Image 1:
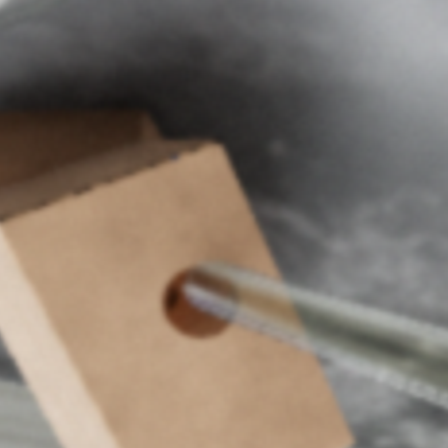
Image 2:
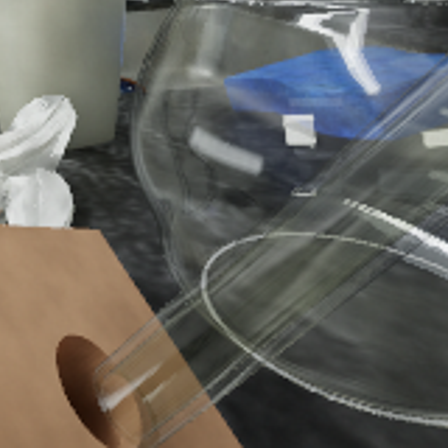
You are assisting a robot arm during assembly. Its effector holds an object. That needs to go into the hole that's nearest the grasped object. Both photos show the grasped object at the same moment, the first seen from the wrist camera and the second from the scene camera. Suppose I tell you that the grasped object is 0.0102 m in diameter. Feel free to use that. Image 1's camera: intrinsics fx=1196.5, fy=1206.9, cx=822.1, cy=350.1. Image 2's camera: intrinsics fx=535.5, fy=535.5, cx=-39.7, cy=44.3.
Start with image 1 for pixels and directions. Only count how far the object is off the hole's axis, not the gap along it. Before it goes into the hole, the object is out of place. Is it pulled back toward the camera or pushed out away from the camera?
Pushed out
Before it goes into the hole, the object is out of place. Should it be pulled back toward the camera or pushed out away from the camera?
Pulled back
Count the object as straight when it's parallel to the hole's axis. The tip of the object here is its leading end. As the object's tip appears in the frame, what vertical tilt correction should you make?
Tip tilted down
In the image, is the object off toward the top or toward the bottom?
Top
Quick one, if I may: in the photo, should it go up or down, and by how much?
Down, 3.5 mm
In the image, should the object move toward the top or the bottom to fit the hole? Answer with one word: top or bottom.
bottom
